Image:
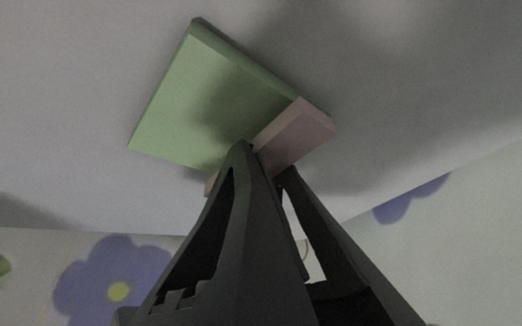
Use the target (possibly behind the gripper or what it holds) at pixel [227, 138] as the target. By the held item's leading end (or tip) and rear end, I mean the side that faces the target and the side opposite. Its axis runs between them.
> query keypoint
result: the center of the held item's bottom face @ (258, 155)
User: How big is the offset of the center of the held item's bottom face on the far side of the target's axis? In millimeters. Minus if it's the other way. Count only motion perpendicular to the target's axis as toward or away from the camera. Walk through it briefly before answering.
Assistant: Leading end at (258, 155), target at (227, 138)
Gap along the axis ≈ 9.3 mm
Pushed straight on, it lands at (257, 140)
Its miss has a component of 2.6 px farther from the camera
Scale that way ≈ 1.18 px/mm
Offset = 2.6 / 1.18 = 2.2 mm
Final answer: 2.2
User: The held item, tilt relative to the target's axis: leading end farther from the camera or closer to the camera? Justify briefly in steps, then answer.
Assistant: Leading end at (258, 155)
10 mm back along its center line: (259, 172)
If it were straight, that would be at (259, 173)
The difference has a component of 0.9 px closer to the camera
At about 1.02 px/mm, that's 0.9 / 1.02 = 0.9 mm
Its rear end leans asin(0.9 / 10) = 5° that way, so its leading end points farther from the camera
Final answer: farther
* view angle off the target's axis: 53°
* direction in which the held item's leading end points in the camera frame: [-0.05, -0.80, 0.59]
